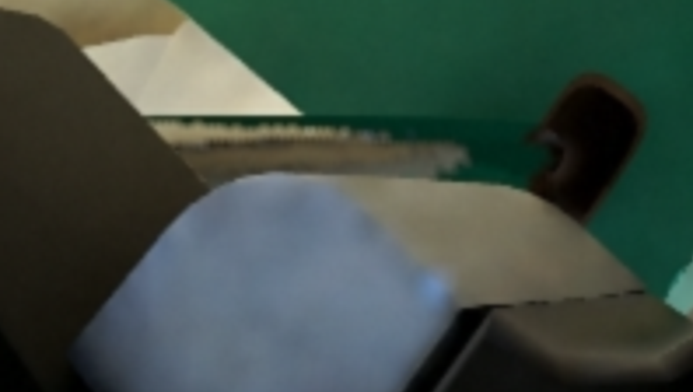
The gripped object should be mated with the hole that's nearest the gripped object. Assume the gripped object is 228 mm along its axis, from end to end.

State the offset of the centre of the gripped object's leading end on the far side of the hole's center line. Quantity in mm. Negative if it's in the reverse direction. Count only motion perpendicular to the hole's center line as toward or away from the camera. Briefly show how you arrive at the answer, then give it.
Leading end at (527, 181), hole at (570, 163)
Gap along the axis ≈ 4.9 mm
Pushed straight in, it lands at (542, 177)
Its miss has a component of 31.4 px farther from the camera
Scale that way ≈ 7.94 px/mm
Offset = 31.4 / 7.94 = 4.0 mm
Final answer: 4.0
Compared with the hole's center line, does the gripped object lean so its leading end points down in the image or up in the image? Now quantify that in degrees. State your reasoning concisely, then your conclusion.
Leading end at (527, 181)
10 mm back along its center line: (493, 182)
If it were straight, that would be at (496, 191)
The difference has a component of 8.9 px up in the image
At about 9.42 px/mm, that's 8.9 / 9.42 = 0.9 mm
Its rear end leans asin(0.9 / 10) = 5° that way, so its leading end points down in the image
Final answer: Down, 5°
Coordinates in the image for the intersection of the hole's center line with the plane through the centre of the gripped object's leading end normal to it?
(556, 167)
